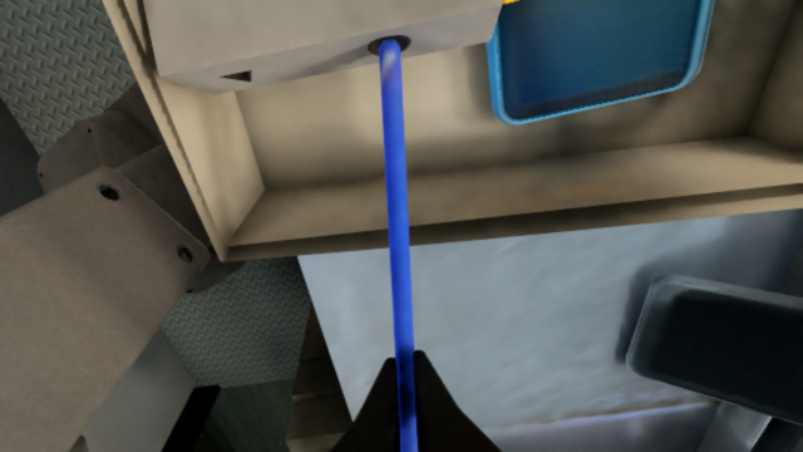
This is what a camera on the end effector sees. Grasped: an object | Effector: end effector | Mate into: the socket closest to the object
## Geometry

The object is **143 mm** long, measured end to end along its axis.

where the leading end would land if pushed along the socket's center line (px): (389, 40)
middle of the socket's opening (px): (390, 46)
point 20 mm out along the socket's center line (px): (400, 120)
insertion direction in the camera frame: [-0.14, -0.98, -0.11]
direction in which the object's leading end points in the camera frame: [-0.05, -0.99, -0.14]
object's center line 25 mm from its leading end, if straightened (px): (402, 136)

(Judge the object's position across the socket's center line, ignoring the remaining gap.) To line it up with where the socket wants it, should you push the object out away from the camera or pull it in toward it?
Push out

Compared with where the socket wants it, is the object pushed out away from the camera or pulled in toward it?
Pulled in
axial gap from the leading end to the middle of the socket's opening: 0 mm
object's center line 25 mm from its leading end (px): (394, 137)

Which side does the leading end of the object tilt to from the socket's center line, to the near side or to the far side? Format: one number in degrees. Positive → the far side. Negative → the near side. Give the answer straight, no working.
-1.3
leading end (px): (389, 41)
